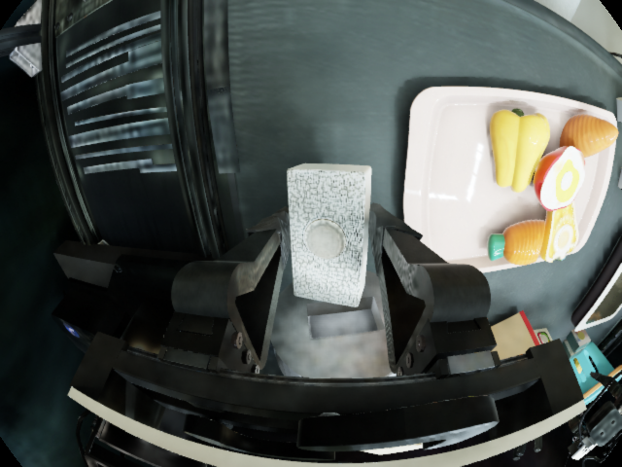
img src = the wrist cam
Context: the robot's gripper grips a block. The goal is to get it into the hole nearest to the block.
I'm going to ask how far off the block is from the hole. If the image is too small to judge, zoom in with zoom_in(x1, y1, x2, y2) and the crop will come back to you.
zoom_in(220, 80, 510, 370)
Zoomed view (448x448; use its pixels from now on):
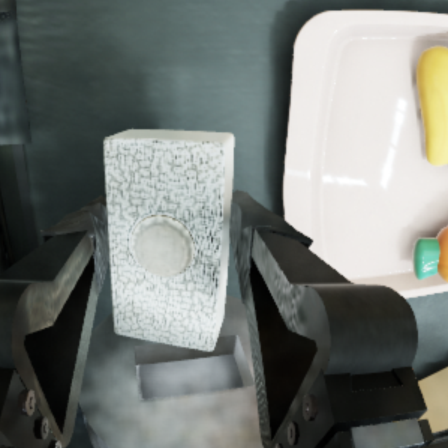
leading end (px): (170, 327)
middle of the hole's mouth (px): (192, 365)
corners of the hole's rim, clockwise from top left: (133, 346), (237, 334), (255, 385), (139, 400)
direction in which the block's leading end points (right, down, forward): [0.02, 0.92, 0.39]
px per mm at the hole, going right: 2.8
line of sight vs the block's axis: 54°
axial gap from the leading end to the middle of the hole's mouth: 6.3 mm
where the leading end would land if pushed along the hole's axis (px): (170, 338)
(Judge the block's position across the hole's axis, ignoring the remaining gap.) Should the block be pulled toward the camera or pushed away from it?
pulled
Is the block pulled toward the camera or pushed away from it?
pushed
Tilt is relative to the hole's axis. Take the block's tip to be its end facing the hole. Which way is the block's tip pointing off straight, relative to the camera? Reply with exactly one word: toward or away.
toward
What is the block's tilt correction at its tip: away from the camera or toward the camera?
The tip needs 11° away from the camera.
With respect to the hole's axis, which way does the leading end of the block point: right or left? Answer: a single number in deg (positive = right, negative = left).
0
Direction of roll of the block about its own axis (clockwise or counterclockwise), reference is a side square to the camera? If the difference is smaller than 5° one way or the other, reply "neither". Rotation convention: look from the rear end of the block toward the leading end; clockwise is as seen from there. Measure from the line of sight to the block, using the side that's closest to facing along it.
clockwise
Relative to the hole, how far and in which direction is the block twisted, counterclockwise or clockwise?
It's twisted 25° clockwise.
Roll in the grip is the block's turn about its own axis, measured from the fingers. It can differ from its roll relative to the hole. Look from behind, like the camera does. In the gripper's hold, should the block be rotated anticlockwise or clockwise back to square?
It should be rotated anticlockwise by 15 degrees.
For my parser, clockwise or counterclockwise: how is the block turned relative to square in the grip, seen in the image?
clockwise
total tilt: 11°
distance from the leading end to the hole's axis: 15.3 mm
